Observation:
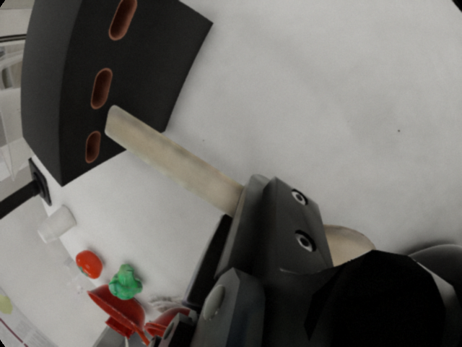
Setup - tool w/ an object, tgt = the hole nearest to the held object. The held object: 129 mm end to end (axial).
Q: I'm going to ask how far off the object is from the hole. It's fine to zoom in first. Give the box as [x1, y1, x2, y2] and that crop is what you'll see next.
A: [50, 40, 210, 200]
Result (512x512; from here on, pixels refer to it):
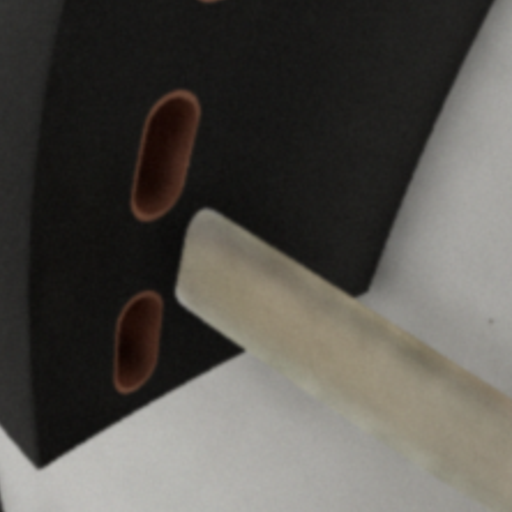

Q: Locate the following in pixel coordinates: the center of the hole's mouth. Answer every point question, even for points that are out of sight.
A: (164, 157)

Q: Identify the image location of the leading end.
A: (190, 254)

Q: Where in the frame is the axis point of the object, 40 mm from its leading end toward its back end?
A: (462, 434)

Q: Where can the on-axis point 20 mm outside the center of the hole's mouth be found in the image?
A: (273, 224)

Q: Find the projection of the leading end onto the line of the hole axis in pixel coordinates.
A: (205, 182)

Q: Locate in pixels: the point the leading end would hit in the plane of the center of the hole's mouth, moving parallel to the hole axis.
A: (152, 226)

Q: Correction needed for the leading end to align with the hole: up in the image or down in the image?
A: Up

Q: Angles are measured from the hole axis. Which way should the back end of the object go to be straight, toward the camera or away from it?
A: Toward the camera, by 3°.

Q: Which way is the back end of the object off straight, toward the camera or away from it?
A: Away from the camera, by 3°.

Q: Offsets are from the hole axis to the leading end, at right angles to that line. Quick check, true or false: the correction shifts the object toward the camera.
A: True

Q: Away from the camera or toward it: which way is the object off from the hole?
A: away

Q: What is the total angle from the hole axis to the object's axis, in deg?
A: 3°
